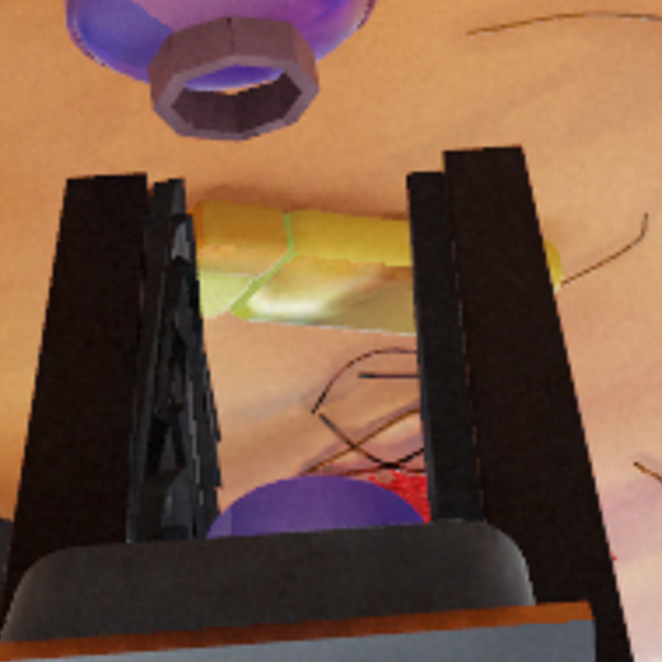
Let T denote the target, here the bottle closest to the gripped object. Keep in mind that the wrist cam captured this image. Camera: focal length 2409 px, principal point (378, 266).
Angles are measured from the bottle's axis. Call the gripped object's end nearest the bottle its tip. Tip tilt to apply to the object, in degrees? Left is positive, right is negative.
+5°
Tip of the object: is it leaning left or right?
Right.
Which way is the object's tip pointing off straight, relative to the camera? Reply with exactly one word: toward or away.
away
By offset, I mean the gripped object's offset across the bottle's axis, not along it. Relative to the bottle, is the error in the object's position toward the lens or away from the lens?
Away from the lens
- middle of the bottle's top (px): (237, 99)
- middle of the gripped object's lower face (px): (318, 545)
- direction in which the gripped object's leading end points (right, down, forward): [-0.04, -0.59, 0.80]
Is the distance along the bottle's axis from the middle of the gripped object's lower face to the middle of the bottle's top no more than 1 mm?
no
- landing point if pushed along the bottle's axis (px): (257, 146)
